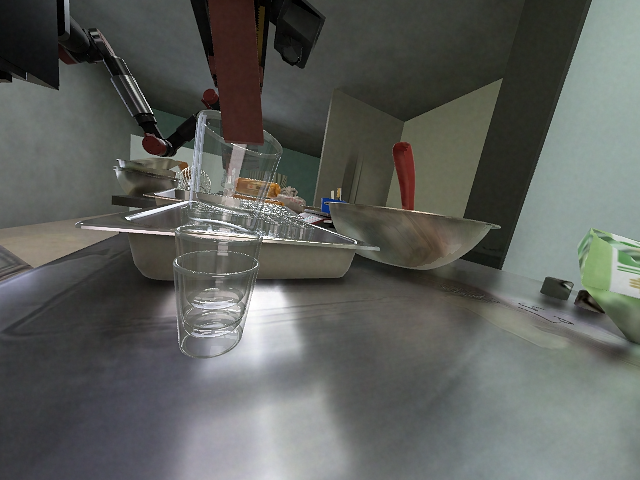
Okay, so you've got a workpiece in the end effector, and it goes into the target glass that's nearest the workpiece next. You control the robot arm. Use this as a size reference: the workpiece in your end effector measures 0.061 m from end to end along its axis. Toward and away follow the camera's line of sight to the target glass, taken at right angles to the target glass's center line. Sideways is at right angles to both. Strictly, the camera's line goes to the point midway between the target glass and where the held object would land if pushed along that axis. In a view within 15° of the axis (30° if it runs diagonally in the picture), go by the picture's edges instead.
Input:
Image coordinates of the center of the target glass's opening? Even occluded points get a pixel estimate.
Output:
[223, 232]

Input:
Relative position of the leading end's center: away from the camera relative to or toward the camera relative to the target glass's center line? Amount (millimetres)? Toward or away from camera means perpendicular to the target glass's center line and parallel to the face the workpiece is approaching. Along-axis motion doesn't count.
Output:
Hard to tell from this view: somewhere between 5.0 mm toward and 11.0 mm away. A closer look or another angle would help.

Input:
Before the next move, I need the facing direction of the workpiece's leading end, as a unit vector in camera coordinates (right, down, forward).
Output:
[-0.24, 0.97, 0.04]

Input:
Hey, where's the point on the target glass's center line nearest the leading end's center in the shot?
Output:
[223, 225]

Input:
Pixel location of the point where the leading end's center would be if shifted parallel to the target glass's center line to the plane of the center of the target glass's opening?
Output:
[222, 231]

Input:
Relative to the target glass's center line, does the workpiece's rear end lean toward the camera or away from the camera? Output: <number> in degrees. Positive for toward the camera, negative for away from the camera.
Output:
-4

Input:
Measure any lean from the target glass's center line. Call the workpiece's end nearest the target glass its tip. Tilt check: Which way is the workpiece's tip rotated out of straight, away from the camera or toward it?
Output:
The tip is rotated 4° toward the camera.

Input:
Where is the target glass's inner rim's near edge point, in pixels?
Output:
[222, 239]

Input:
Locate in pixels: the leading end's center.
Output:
[222, 225]

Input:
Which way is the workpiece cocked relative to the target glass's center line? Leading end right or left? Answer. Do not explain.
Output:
left

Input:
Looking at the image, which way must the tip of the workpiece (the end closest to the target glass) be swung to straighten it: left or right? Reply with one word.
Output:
right
